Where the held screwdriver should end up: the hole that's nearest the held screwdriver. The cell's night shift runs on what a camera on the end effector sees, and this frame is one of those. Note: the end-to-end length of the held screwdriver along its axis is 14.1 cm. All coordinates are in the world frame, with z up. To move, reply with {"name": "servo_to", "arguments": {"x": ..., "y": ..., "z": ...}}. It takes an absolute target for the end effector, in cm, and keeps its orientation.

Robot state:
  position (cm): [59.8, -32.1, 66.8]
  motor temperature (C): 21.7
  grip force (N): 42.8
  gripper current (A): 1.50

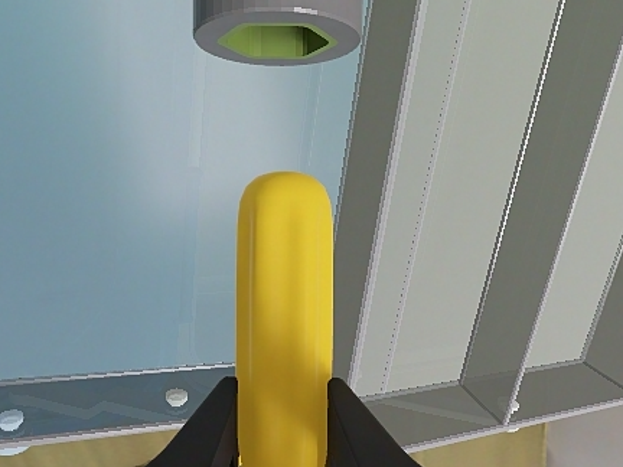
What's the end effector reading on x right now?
59.8 cm
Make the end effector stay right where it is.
{"name": "servo_to", "arguments": {"x": 59.8, "y": -32.1, "z": 66.8}}
